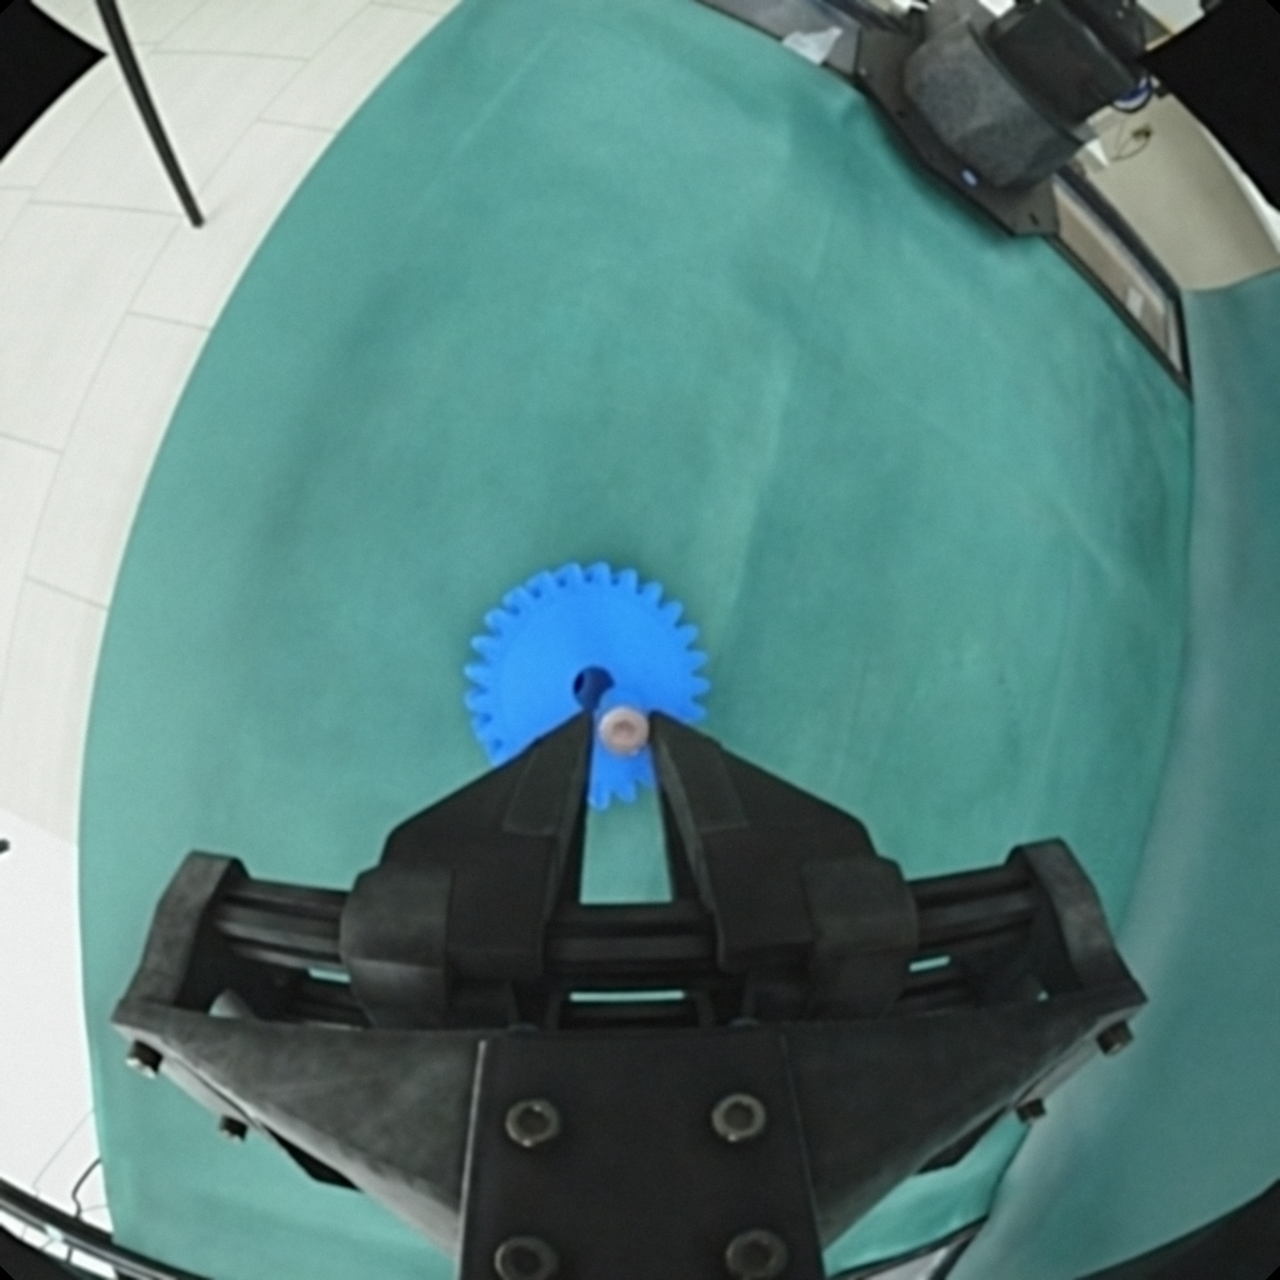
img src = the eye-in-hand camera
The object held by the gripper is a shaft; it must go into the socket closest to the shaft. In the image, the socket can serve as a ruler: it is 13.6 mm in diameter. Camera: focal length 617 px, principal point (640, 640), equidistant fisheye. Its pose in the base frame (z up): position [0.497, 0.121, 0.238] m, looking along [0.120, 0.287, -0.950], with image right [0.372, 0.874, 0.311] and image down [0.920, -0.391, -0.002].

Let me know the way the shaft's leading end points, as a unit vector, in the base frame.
[0.08, 0.24, -0.97]
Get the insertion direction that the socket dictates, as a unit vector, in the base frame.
[0.00, 0.00, -1.00]
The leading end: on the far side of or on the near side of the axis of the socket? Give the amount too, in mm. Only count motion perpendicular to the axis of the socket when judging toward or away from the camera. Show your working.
Leading end at (619, 705), socket at (594, 688)
Gap along the axis ≈ 8.4 mm
Pushed straight in, it lands at (611, 702)
Its miss has a component of 21.1 px to the far side
Scale that way ≈ 2.98 px/mm
Offset = 21.1 / 2.98 = 7.1 mm
Final answer: 7.1 mm to the far side
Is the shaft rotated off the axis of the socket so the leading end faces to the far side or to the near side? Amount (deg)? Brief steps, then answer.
Leading end at (619, 705)
50 mm back along its center line: (624, 731)
If it were straight, that would be at (678, 726)
The difference has a component of 46.9 px to the near side
At about 4.01 px/mm, that's 46.9 / 4.01 = 11.7 mm
Its rear end leans asin(11.7 / 50) = 14° that way, so its leading end points to the far side
Final answer: 14° to the far side
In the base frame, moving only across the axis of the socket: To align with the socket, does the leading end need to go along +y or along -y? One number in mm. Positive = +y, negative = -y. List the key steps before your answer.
Move toward the bottom of the picture ≈ -2.8 mm, along [0.74, -0.67, 0.00]
Move to the far side ≈ -7.1 mm, along [0.67, 0.74, 0.00]
y: -2.8 × -0.67 + -7.1 × 0.74 = -3.4 mm
Final answer: -3.4
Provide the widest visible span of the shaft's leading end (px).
38
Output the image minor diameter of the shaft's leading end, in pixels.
38
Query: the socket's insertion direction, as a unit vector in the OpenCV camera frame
[-0.31, 0.00, 0.95]
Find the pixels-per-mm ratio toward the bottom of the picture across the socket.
3.1
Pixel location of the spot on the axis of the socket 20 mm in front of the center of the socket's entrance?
(611, 693)
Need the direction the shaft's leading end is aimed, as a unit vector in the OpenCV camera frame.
[-0.06, -0.02, 1.00]
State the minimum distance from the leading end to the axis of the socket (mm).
7.6
